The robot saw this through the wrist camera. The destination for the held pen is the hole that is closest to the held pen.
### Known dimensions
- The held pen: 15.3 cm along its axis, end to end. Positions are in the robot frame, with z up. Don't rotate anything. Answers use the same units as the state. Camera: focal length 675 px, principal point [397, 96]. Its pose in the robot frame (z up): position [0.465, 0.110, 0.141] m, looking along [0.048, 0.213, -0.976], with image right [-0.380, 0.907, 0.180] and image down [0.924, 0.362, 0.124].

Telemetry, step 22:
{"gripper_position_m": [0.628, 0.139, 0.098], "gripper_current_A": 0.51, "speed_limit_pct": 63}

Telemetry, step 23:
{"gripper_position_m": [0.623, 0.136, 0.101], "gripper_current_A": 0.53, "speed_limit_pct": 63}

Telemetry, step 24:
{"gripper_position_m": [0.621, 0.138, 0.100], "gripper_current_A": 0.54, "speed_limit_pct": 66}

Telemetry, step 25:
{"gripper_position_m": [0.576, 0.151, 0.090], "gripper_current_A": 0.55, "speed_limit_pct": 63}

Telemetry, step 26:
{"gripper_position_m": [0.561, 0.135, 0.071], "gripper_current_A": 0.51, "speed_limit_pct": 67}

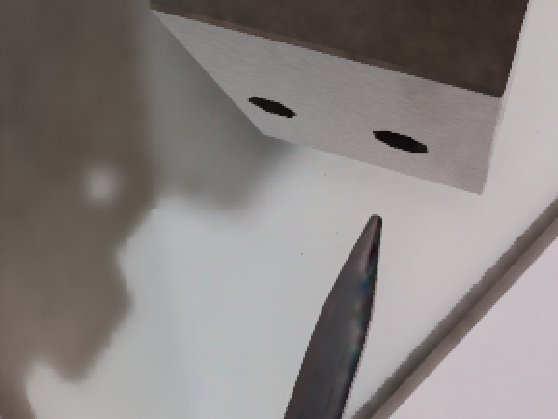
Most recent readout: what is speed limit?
67%
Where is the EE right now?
[0.561, 0.135, 0.071]
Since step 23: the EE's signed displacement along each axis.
[-0.062, -0.001, -0.030]
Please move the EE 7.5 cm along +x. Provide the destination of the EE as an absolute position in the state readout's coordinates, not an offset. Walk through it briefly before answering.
Now at [0.561, 0.135, 0.071]
Move by [0.075, 0.000, 0.000]
x: 0.561 + 0.075 = 0.636
y: 0.135 + 0.000 = 0.135
z: 0.071 + 0.000 = 0.071
Final answer: [0.636, 0.135, 0.071]
